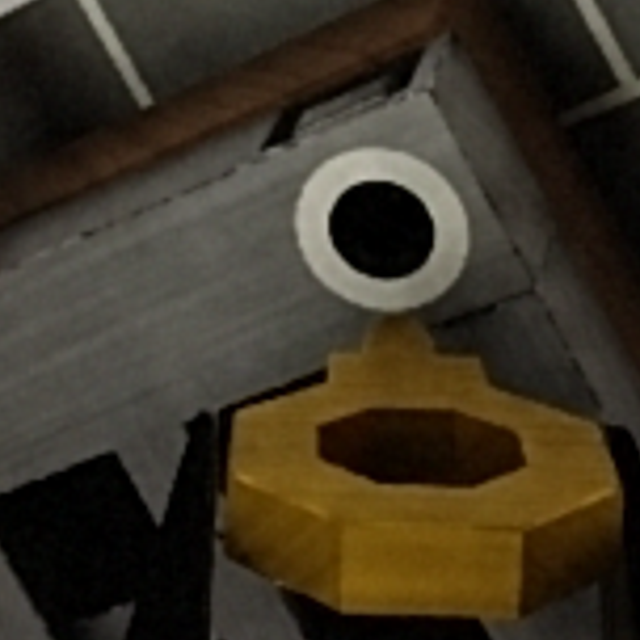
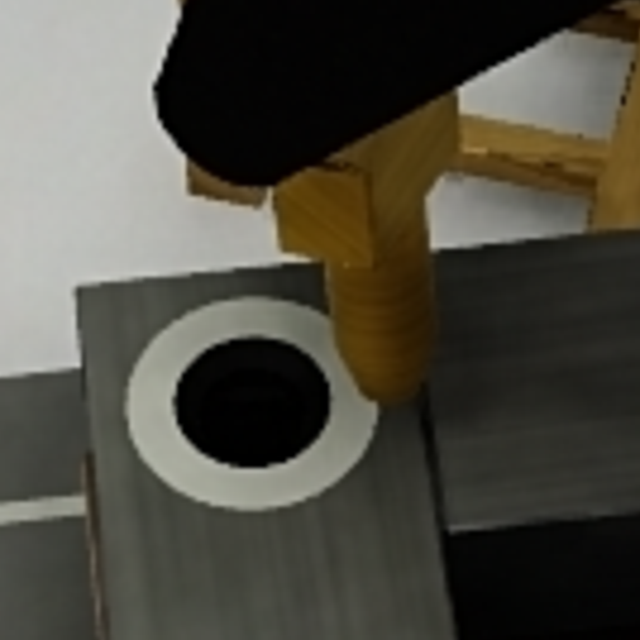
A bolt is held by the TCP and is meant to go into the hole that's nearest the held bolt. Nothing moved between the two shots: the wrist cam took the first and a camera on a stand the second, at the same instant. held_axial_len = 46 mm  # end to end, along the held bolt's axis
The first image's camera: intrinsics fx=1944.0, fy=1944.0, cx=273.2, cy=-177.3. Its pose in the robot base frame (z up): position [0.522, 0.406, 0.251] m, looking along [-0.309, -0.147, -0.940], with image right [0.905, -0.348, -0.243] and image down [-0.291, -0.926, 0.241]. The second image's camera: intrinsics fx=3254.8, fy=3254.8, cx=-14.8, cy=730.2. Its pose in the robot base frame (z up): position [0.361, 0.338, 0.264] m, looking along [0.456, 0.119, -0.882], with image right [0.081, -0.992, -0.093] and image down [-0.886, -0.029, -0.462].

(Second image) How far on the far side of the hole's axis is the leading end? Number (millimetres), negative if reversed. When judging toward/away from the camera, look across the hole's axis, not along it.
-1
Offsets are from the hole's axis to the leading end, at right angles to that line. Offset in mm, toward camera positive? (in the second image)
1 mm
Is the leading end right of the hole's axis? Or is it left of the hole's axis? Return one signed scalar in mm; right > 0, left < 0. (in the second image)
+8
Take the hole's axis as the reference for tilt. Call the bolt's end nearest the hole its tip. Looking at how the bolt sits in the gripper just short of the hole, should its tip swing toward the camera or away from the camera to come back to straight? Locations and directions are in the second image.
Its tip should swing 16° away from the camera.
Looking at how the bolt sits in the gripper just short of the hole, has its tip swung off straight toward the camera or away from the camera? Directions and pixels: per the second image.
Its tip has swung 16° toward the camera.
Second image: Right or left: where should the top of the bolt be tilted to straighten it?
right
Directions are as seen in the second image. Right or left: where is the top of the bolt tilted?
left
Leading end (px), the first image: (395, 335)
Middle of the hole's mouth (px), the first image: (381, 230)
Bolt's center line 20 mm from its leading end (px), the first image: (408, 421)
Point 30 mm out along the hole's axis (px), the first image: (301, 414)
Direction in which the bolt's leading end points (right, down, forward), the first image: [0.01, -0.06, 1.00]
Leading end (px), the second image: (390, 386)
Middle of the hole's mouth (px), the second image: (252, 402)
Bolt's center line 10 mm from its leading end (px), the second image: (376, 250)
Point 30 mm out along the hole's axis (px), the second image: (240, 81)
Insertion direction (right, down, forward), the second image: [0.09, 0.46, 0.88]
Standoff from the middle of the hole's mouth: 3 mm
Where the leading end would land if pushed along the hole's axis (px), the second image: (389, 418)
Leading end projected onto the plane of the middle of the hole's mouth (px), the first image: (402, 316)
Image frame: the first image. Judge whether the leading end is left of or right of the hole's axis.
Right
